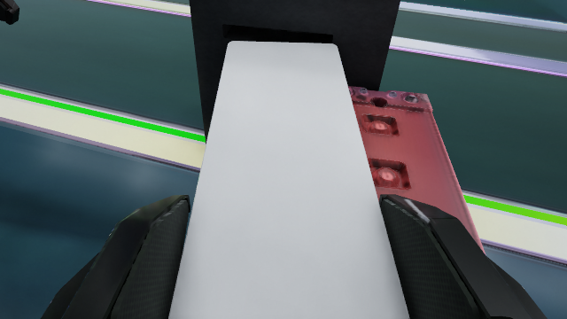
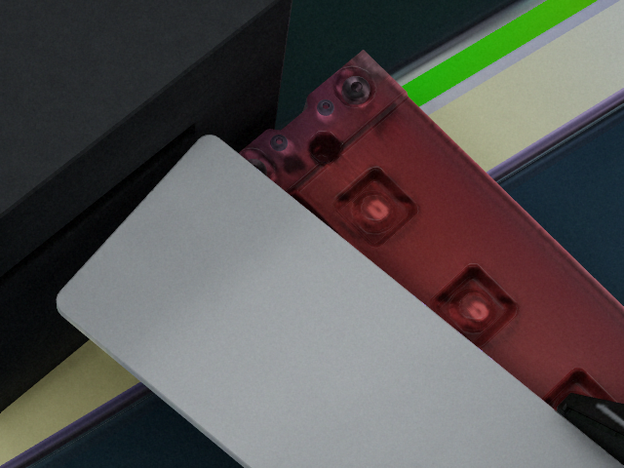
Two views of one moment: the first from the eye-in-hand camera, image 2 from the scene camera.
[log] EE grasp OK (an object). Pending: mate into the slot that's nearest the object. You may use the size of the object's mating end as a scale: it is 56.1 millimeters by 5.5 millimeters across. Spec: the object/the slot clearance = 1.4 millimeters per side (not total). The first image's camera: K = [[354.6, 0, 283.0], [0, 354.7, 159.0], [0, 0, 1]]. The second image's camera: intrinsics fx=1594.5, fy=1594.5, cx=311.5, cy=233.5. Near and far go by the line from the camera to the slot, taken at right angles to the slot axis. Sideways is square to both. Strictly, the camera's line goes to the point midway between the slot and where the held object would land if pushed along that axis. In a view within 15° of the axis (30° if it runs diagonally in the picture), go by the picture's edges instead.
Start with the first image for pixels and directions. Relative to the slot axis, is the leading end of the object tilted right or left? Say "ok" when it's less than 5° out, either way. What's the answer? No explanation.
Left
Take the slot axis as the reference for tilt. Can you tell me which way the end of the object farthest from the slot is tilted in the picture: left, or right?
Right
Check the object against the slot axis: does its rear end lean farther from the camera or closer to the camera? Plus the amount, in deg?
1° farther
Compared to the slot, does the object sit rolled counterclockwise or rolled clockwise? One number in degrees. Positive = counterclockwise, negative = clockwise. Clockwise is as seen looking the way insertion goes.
0
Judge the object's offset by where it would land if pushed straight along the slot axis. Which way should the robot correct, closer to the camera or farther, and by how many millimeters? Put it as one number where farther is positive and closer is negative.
-1.0 mm
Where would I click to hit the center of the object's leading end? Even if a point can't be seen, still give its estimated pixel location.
[282, 46]
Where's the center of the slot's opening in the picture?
[276, 37]
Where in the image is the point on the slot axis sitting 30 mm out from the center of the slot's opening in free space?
[267, 60]
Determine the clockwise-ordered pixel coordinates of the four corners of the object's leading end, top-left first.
[230, 40], [335, 43], [333, 52], [230, 49]
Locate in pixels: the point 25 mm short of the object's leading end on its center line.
[283, 71]
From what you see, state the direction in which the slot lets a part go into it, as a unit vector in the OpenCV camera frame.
[0.14, -0.63, 0.77]
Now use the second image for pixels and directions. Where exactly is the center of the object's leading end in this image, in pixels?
[130, 216]
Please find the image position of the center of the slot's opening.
[99, 205]
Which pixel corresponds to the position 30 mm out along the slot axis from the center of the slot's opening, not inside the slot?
[185, 297]
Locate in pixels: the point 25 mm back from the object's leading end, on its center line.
[212, 283]
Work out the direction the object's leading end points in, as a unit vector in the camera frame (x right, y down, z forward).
[-0.77, -0.63, 0.09]
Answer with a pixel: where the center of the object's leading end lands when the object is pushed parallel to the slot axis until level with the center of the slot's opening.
[113, 198]
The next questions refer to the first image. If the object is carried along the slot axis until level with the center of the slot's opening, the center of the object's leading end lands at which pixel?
[284, 42]
